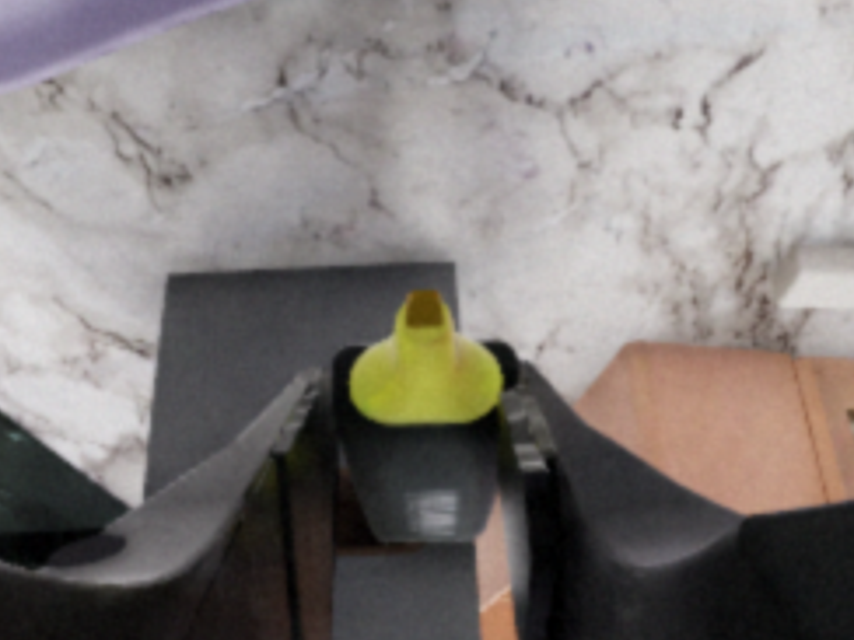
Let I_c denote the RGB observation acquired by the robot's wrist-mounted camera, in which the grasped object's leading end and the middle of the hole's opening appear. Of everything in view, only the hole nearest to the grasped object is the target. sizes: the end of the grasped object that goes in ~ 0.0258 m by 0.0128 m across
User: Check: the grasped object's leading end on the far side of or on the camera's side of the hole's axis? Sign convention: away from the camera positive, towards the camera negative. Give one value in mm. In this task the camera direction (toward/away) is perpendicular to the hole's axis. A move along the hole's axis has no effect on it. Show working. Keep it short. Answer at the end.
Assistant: Leading end at [428, 516], hole at [345, 511]
Gap along the axis ≈ 0.3 mm
Pushed straight in, it lands at [428, 517]
Its miss has a component of 18.4 px towards the camera
Scale that way ≈ 4.23 px/mm
Offset = 18.4 / 4.23 = 4.3 mm
=> -4.3

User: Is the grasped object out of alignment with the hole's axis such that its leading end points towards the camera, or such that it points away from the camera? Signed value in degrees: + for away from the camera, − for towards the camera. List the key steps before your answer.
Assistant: If it were straight, the grasped object would be seen about 19° from end-on
It's seen about 15° from end-on
Its tail end leans 19 - 15 = 4° towards the camera, so its leading end points away from the camera
=> +4

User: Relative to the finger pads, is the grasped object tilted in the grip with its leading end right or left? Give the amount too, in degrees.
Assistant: Left, 4 deg

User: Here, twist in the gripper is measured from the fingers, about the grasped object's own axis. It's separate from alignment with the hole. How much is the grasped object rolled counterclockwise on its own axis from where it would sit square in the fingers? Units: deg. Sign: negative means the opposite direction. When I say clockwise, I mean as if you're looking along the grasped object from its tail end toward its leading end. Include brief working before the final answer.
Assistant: Across its leading end, its midline runs from [373, 518] to [483, 514]
Square in the fingers, that would run from [373, 518] to [483, 514]
So it's rolled about 0°
=> 0

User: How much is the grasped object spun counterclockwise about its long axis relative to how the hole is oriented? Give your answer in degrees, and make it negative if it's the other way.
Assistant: 0
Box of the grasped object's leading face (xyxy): [373, 489, 484, 544]
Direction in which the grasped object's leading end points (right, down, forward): [-0.01, 0.46, 0.89]
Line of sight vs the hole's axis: 20 deg
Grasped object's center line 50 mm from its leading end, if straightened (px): [426, 423]
